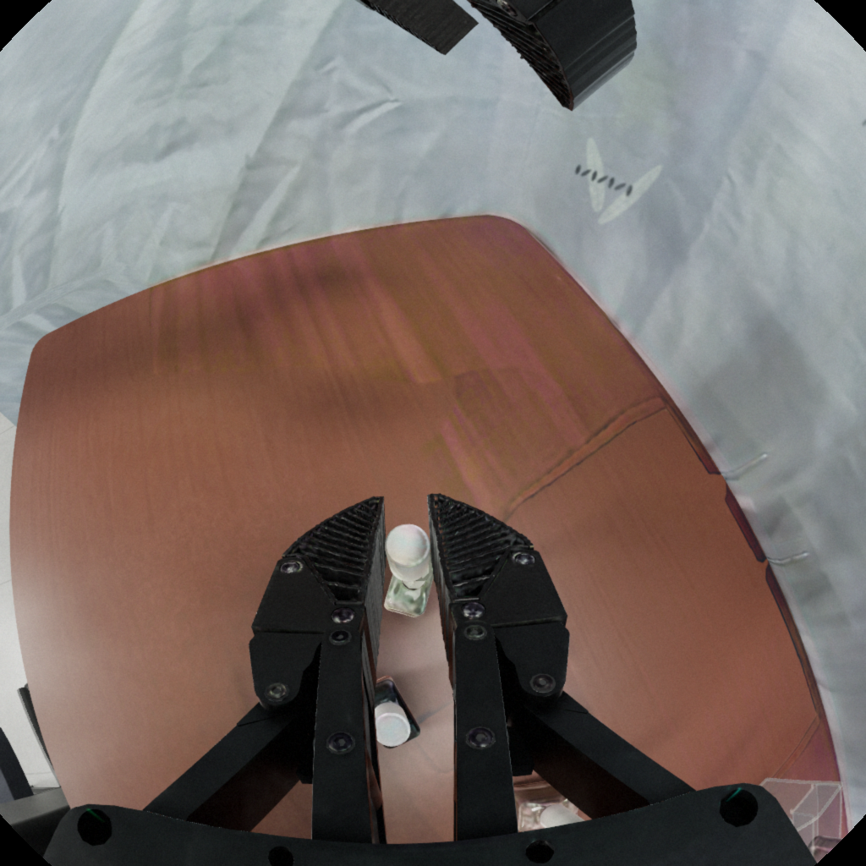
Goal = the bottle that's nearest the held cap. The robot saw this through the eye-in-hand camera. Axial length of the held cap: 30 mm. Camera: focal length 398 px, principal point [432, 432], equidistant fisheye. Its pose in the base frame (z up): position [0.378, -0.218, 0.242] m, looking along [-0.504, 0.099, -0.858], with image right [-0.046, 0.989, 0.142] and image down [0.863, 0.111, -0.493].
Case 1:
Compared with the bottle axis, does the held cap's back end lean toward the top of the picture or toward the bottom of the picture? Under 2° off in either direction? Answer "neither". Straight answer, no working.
neither
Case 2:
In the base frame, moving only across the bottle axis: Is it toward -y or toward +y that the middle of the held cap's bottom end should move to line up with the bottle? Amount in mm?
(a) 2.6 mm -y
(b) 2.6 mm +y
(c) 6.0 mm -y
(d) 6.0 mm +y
d
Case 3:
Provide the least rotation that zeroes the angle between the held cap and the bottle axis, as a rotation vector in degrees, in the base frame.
[-6, 1, 0]
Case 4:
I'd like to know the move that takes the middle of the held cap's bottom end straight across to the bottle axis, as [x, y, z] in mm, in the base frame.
[-0.4, 6.0, 0.0]
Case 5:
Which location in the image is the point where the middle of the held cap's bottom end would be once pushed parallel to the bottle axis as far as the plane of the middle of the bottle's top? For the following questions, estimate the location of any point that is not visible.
[406, 568]
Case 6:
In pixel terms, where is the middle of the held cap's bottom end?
[408, 562]
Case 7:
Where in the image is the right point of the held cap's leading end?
[428, 563]
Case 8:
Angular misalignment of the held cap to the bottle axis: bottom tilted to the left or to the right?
right
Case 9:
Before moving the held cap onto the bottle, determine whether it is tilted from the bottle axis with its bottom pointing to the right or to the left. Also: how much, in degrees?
right, 6°
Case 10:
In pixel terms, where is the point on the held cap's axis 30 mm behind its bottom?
[407, 544]
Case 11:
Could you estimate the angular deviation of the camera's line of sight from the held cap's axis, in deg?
12°
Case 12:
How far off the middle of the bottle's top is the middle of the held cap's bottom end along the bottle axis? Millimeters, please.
Unclear when looking along the axis: about 10 to 29 mm. A side view would settle it.
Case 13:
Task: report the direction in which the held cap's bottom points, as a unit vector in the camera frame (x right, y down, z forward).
[-0.04, 0.51, 0.86]
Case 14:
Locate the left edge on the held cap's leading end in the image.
[389, 562]
